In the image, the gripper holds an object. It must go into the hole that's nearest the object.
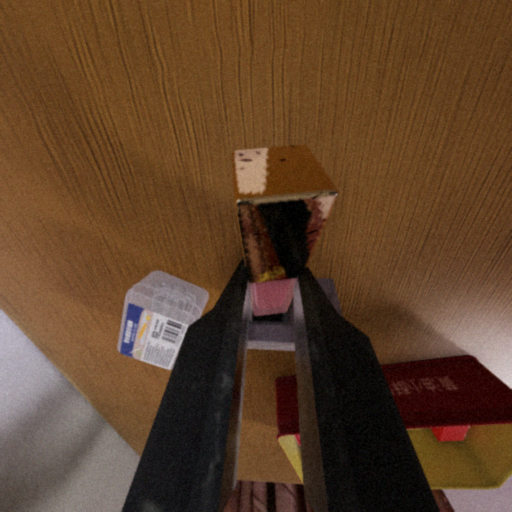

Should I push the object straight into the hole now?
No. Roll the object 9° clockwise, as seen from its tail end. Then guide it straight in.
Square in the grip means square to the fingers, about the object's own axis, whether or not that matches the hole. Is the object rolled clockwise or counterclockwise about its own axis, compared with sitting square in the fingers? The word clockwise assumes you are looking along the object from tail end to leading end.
Counterclockwise
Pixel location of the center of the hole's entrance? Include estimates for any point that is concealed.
(268, 301)
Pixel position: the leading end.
(267, 297)
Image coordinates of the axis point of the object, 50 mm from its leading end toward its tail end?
(271, 250)
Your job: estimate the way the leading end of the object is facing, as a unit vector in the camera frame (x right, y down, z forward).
[0.03, 0.57, 0.82]
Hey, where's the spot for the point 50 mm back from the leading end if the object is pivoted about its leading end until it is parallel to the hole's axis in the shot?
(270, 248)
